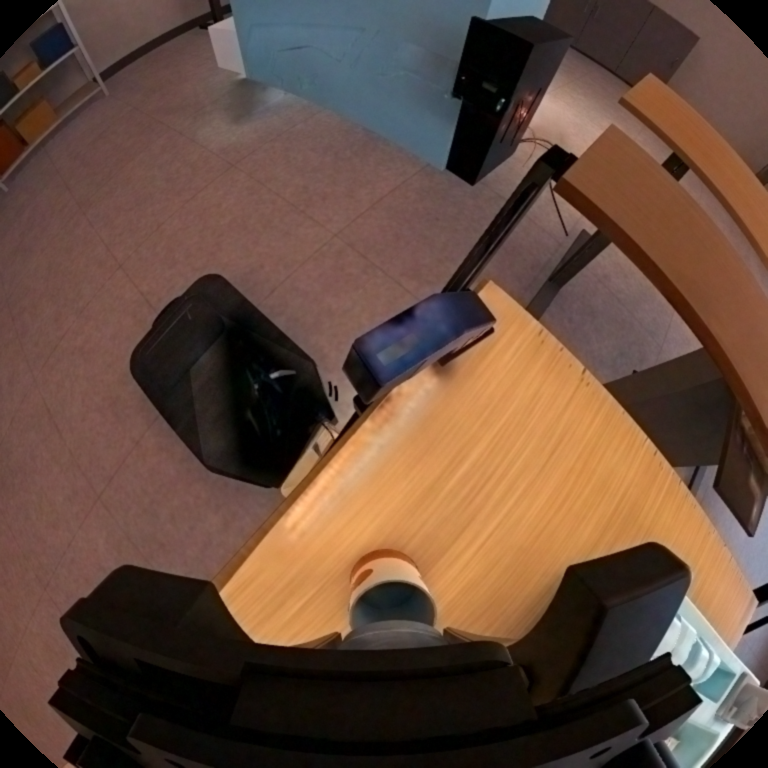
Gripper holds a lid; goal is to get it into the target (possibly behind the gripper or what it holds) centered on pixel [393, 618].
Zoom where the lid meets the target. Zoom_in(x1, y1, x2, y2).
zoom_in(310, 500, 520, 710)
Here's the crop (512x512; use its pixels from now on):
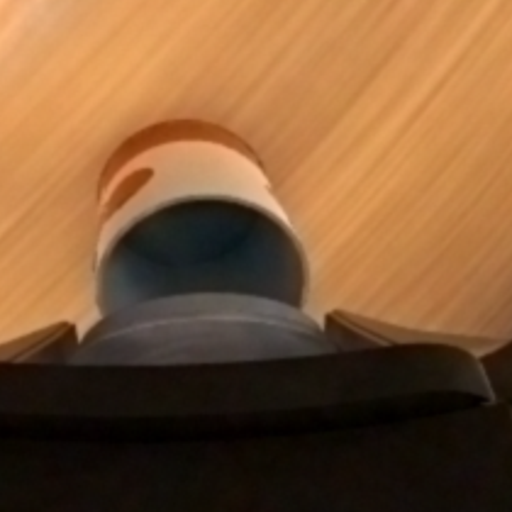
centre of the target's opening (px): (203, 288)
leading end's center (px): (202, 358)
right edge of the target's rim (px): (303, 267)
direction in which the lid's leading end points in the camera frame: [-0.02, -0.26, 0.97]
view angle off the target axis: 27°
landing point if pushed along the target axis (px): (185, 272)
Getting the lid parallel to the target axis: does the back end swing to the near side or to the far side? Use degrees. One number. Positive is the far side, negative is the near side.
-26
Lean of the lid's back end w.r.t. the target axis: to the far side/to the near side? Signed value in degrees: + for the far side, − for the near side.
26
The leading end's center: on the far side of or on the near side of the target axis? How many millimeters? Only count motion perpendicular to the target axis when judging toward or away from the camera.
near side, 4.6 mm
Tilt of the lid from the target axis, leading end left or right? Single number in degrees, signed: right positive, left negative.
7
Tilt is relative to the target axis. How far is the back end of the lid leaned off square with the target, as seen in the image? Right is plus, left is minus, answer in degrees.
-7°
